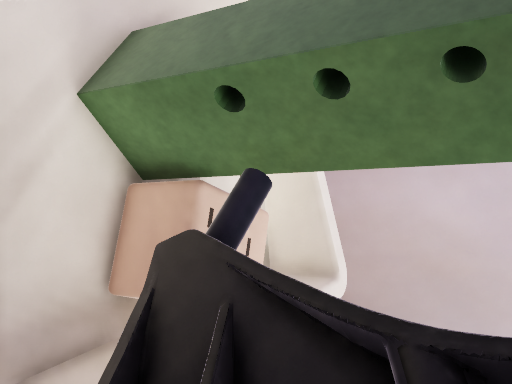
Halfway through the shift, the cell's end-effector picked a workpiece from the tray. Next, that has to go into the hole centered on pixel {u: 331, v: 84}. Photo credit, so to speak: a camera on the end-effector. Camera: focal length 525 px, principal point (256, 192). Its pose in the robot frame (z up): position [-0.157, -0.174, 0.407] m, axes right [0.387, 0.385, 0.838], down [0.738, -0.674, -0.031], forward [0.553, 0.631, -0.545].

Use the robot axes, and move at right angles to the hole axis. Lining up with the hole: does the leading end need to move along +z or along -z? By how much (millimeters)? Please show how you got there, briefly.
Move right ≈ 8.0 mm, along [0.65, 0.05, 0.76]
Move to the far side ≈ -22.9 mm, along [0.75, 0.06, -0.66]
z: 8.0 × 0.76 + -22.9 × -0.66 = 21.2 mm
=> 21.2 mm +z
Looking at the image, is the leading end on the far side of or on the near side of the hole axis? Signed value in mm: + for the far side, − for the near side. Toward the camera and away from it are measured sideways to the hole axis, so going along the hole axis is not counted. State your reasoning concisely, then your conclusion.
Leading end at (257, 179), hole at (331, 84)
Gap along the axis ≈ 26.7 mm
Pushed straight in, it lands at (285, 122)
Its miss has a component of 53.5 px to the far side
Scale that way ≈ 2.33 px/mm
Offset = 53.5 / 2.33 = 23.0 mm
=> 23.0
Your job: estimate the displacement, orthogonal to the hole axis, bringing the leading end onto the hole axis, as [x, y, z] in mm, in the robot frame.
[-12.0, -1.0, 21.1]
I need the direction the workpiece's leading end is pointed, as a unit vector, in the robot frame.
[-0.11, 0.99, 0.11]
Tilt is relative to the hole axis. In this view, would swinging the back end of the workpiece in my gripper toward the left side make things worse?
Yes
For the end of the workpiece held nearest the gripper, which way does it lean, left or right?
left
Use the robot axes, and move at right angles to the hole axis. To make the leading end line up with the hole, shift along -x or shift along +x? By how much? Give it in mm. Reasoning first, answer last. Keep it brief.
Move right ≈ 8.0 mm, along [0.65, 0.05, 0.76]
Move to the far side ≈ -22.9 mm, along [0.75, 0.06, -0.66]
x: 8.0 × 0.65 + -22.9 × 0.75 = -12.0 mm
=> 12.0 mm -x
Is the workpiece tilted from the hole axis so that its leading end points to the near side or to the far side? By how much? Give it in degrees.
5 degrees to the near side
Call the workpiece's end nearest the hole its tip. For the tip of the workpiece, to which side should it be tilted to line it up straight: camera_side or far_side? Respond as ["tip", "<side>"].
["tip", "far_side"]
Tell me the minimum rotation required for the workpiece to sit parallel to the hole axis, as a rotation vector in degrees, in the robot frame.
[-6, -1, -2]
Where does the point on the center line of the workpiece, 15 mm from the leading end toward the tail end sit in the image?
(235, 217)
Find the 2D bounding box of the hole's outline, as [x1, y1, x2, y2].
[312, 68, 350, 99]
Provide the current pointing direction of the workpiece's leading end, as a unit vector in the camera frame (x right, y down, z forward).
[0.43, -0.75, 0.50]
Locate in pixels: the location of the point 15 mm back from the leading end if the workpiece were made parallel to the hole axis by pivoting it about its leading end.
(239, 216)
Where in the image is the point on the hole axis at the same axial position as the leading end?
(304, 144)
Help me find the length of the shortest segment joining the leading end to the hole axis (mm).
24.3
